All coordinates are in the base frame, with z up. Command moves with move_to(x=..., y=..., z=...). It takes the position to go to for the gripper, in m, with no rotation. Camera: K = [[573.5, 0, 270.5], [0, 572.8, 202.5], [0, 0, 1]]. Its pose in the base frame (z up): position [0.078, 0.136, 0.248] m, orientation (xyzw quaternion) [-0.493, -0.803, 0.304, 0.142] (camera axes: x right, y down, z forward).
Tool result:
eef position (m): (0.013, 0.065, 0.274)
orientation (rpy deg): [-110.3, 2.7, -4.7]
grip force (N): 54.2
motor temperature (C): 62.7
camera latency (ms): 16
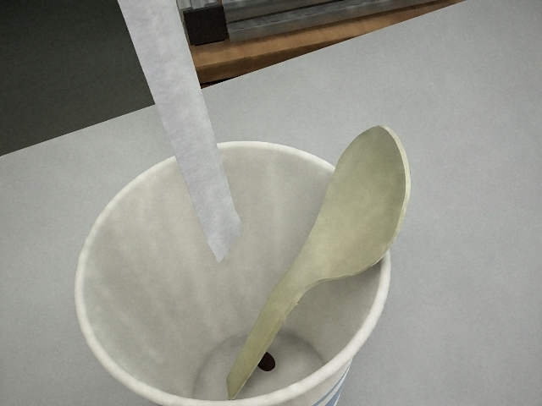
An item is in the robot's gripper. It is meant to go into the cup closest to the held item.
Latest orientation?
[-110.3, 2.7, -4.7]

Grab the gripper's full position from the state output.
(0.013, 0.065, 0.274)

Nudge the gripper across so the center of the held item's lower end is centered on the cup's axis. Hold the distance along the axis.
move_to(x=0.014, y=0.065, z=0.274)

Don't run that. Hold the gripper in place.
move_to(x=0.013, y=0.065, z=0.274)
